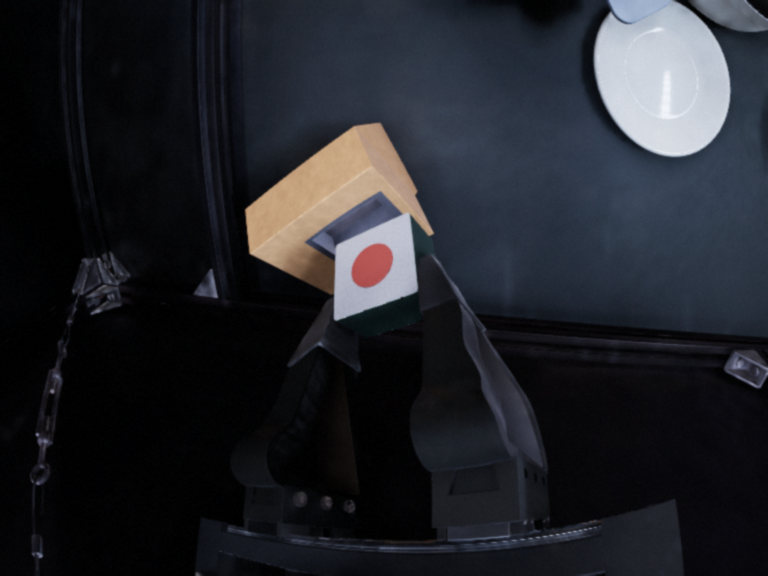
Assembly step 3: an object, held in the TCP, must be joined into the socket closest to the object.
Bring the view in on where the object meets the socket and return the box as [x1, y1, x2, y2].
[230, 60, 490, 320]
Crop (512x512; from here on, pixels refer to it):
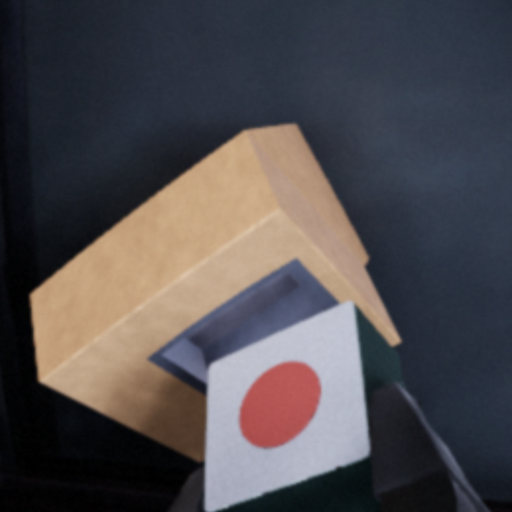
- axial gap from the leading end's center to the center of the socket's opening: 19 mm

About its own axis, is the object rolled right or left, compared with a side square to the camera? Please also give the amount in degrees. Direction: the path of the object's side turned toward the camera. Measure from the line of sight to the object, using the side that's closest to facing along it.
30° left
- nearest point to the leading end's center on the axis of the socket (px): (268, 395)
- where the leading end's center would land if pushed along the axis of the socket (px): (278, 294)
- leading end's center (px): (303, 357)
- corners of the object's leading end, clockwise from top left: (208, 364), (353, 298), (398, 351), (261, 407)

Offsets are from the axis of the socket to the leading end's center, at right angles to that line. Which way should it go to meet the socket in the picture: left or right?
Left

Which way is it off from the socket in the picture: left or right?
Right
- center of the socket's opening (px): (247, 332)

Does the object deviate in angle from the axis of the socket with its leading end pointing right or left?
right

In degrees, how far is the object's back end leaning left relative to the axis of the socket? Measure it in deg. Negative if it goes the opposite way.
14

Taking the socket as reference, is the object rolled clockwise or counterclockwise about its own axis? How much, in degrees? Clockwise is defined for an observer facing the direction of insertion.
2° counterclockwise
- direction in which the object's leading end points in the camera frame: [-0.05, -0.85, 0.52]

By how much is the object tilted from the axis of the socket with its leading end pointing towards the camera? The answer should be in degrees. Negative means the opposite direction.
-4
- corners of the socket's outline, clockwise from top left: (159, 353), (286, 268), (332, 313), (213, 388)

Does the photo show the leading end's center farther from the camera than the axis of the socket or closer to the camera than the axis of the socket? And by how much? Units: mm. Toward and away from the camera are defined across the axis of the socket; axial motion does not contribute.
9 mm closer

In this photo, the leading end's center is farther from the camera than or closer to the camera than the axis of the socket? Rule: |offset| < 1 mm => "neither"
closer
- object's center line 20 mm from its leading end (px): (308, 436)
